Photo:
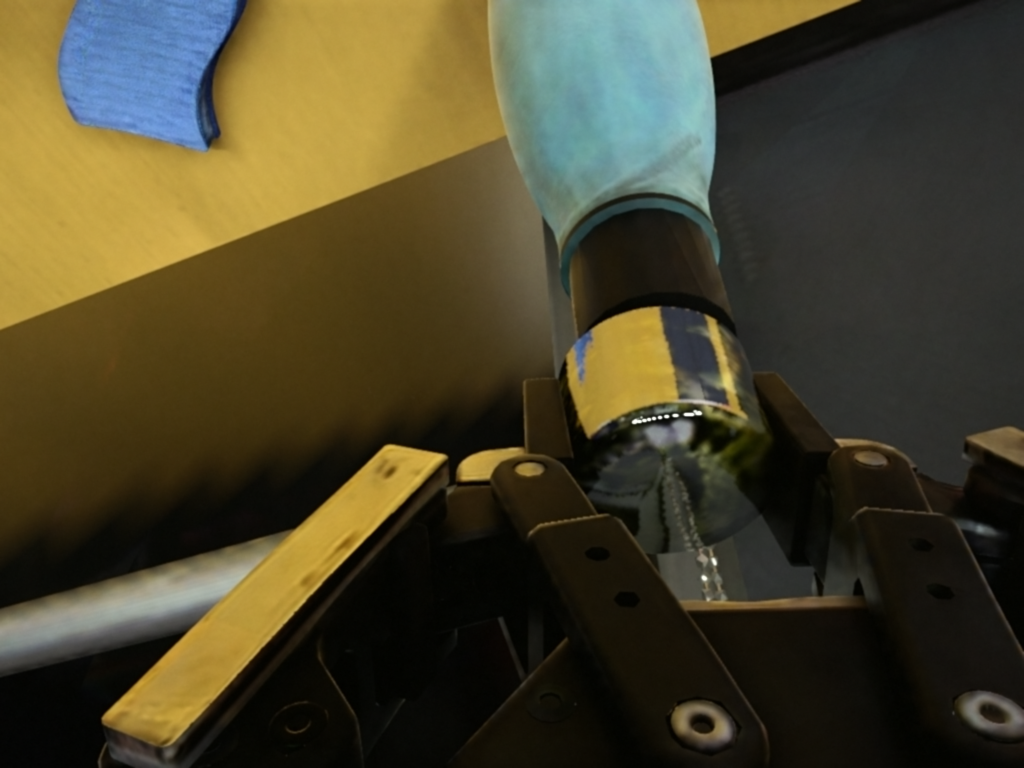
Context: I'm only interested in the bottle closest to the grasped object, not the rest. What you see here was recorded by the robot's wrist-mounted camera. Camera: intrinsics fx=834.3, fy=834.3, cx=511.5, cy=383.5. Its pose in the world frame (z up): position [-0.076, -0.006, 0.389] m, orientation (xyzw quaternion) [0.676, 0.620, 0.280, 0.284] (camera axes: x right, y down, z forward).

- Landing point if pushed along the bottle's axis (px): [646, 355]
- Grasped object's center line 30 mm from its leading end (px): [672, 491]
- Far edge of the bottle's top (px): [667, 403]
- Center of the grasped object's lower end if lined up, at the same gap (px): [663, 379]
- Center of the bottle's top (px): [657, 352]
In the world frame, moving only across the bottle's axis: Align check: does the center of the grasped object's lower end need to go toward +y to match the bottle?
Yes
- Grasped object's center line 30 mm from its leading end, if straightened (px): [675, 503]
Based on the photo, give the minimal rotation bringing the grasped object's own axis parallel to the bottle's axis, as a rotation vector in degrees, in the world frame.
[-1, 7, 0]
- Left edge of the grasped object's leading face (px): [559, 400]
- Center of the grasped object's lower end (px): [651, 382]
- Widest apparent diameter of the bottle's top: 161 px
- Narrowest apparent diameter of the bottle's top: 110 px
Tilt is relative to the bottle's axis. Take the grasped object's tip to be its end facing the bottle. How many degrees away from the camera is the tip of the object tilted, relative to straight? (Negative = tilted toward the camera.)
6.8°
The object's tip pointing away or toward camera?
away
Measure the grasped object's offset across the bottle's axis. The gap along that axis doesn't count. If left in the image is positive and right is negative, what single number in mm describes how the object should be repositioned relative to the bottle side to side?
-2 mm
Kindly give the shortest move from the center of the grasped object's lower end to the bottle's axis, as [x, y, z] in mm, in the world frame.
[-0.6, 2.3, 0.0]
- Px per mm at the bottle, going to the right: 4.8
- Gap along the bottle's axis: 8 mm
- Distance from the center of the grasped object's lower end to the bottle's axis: 2 mm
